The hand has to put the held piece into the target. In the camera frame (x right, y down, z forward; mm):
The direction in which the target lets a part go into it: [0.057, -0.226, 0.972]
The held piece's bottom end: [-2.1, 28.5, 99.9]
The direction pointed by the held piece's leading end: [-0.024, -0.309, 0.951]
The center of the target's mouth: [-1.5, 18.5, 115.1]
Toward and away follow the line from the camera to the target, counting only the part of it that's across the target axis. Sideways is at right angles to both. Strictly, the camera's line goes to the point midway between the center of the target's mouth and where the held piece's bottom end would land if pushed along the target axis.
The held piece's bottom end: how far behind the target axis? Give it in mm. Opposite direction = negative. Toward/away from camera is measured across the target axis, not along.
6.3

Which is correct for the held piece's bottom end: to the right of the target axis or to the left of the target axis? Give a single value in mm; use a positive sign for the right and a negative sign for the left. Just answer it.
1.4

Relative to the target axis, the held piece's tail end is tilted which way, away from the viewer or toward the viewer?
away

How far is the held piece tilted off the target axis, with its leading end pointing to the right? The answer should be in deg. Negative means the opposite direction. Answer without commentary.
-5
